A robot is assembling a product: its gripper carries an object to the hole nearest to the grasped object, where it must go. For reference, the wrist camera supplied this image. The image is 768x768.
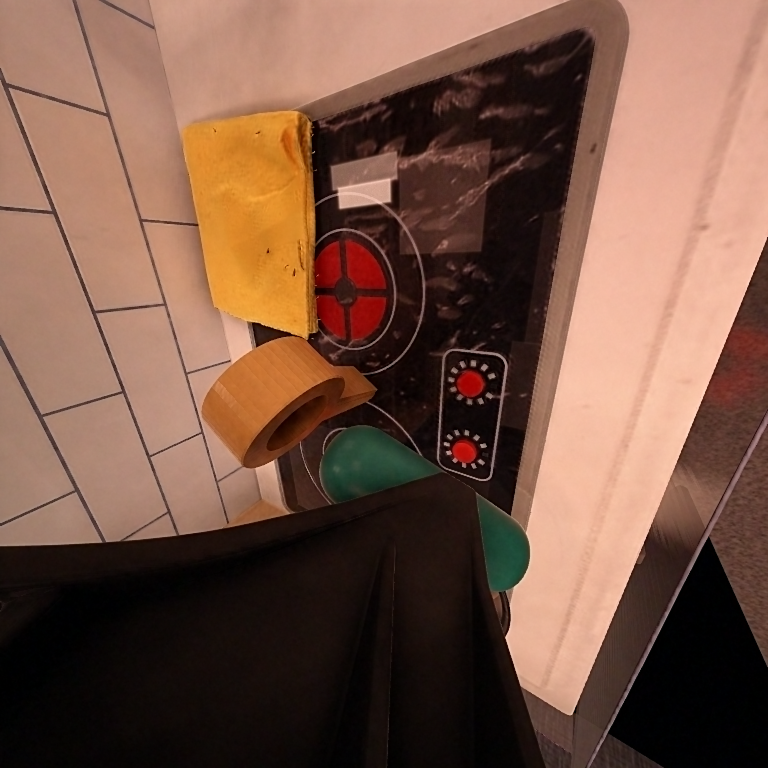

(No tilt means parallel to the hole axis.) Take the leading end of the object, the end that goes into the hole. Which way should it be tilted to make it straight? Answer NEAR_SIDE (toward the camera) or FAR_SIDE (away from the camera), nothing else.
FAR_SIDE
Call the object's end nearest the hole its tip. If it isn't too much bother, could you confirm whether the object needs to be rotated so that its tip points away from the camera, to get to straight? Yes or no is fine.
Yes
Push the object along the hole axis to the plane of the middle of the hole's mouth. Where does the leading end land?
(295, 411)
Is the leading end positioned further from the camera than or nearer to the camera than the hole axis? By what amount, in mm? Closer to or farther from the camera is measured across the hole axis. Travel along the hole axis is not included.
Nearer, 13 mm
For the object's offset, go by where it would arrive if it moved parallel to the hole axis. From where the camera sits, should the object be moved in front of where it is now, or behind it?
behind
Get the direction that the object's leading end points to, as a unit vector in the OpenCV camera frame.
[-0.84, -0.55, -0.06]
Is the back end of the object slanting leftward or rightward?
It slants rightward.
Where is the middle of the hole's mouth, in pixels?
(299, 423)
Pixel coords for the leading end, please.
(327, 445)
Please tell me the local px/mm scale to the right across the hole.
3.0
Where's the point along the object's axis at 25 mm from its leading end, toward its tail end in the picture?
(396, 489)
